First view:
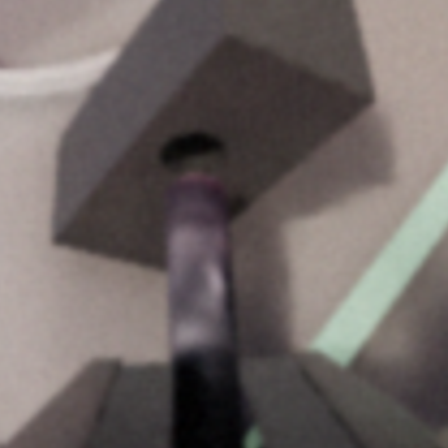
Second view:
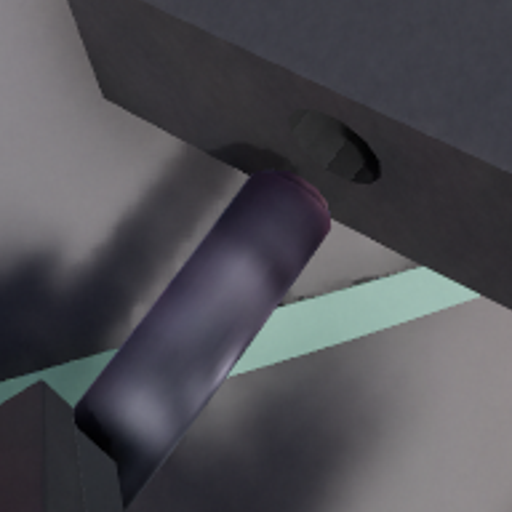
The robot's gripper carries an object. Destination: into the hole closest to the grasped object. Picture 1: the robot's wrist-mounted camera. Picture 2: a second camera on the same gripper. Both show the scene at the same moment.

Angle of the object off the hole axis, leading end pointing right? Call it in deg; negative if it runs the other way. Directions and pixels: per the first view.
-1
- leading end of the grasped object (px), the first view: (195, 186)
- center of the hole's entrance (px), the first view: (194, 155)
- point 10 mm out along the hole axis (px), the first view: (196, 199)
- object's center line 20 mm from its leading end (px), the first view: (200, 282)
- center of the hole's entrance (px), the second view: (334, 147)
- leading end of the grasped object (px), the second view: (299, 191)
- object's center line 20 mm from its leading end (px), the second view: (197, 328)
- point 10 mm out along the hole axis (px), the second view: (286, 211)
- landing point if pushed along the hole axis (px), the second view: (333, 147)
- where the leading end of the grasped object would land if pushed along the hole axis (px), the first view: (194, 156)
